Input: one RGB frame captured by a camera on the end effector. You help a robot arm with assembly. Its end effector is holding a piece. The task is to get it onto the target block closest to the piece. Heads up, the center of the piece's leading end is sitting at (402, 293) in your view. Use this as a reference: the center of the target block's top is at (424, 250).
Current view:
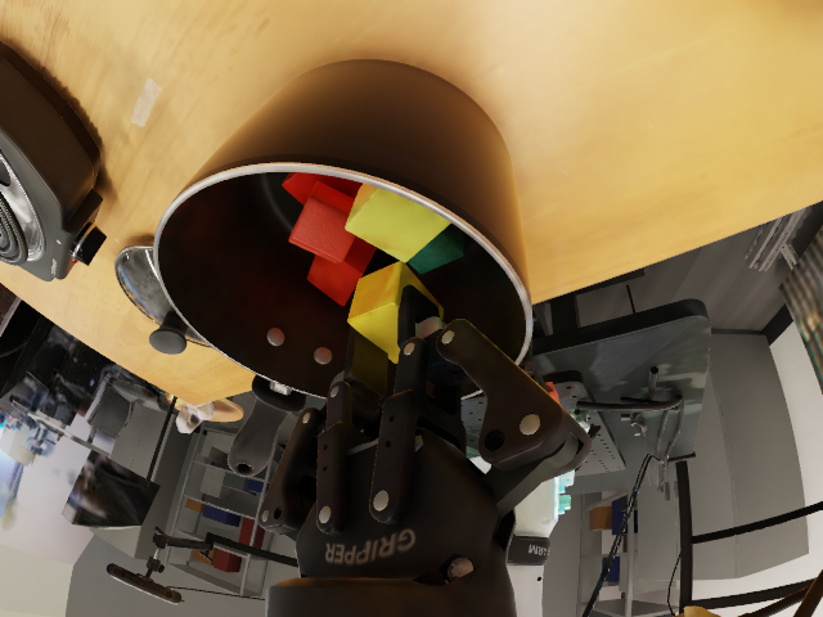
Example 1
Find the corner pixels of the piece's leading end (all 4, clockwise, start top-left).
(357, 278), (401, 258), (444, 308), (402, 323)
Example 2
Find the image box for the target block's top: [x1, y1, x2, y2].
[384, 220, 464, 275]
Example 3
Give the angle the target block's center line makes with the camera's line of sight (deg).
46 degrees
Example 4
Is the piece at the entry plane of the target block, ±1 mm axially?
no
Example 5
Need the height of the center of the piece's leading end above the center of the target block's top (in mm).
27.0 mm
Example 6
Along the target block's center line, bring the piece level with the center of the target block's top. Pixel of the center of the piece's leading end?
(408, 256)
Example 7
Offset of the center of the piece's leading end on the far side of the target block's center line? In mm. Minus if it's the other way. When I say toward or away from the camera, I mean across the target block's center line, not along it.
7.4
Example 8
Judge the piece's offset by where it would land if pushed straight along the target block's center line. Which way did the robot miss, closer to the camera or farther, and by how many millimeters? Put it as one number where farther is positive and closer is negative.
+7.4 mm
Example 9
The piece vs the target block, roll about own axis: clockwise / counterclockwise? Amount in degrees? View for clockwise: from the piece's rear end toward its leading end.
clockwise, 5 degrees
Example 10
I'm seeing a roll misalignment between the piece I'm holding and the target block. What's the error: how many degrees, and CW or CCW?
5° CW
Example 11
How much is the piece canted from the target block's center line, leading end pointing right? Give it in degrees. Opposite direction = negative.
-1
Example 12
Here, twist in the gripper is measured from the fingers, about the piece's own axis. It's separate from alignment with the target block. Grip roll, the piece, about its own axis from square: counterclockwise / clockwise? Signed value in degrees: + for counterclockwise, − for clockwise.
-7
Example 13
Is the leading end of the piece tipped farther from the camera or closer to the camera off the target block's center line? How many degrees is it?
farther, 6 degrees
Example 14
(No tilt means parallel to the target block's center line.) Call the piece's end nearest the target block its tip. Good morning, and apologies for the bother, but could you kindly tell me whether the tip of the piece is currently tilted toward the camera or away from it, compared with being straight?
Away
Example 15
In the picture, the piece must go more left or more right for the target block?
More right
